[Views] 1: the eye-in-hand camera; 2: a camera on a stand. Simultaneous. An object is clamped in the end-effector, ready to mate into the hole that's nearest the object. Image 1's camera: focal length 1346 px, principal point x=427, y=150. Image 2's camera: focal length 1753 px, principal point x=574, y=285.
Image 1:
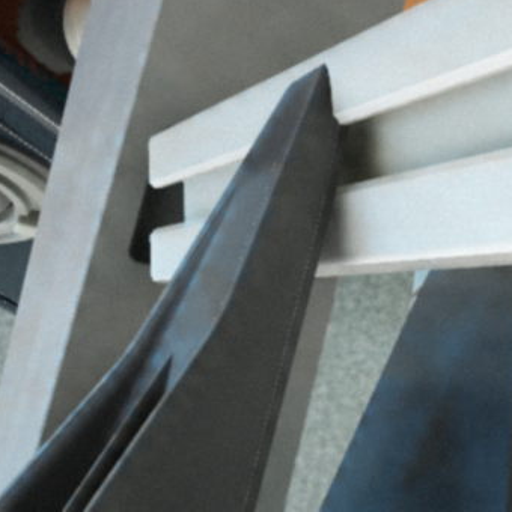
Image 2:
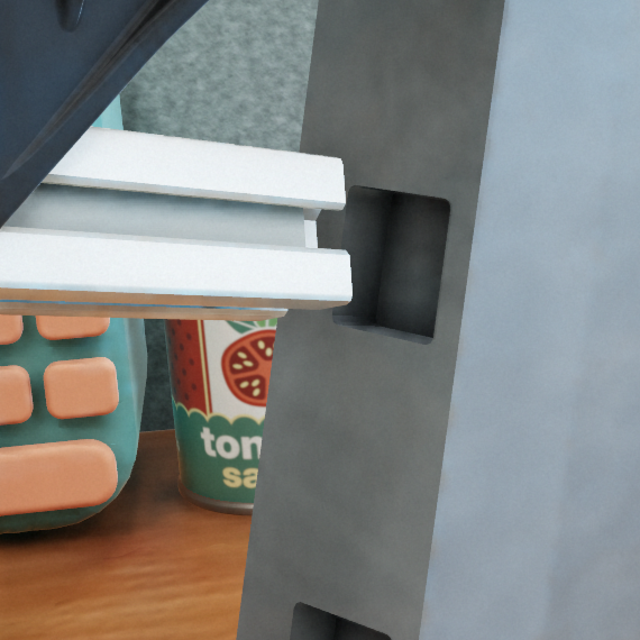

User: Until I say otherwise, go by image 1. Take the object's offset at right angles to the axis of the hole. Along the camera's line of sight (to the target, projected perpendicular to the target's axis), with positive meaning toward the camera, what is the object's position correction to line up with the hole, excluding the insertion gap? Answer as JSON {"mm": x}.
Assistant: {"mm": -5.4}

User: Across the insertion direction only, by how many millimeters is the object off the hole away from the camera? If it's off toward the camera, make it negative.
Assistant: -5.4 mm

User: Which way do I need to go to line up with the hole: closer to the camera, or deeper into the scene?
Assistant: Deeper into the scene.

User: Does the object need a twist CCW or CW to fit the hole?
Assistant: It needs a 16.0° twist CW.

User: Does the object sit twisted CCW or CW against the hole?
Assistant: It sits twisted 16.0° CCW.

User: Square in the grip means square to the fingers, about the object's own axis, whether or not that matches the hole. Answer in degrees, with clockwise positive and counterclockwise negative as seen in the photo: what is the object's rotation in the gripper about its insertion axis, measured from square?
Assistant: -15.9°

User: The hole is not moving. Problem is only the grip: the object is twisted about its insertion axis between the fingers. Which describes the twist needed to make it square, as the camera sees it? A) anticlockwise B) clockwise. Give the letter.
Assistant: B

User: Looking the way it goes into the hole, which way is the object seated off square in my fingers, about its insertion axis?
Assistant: Counterclockwise
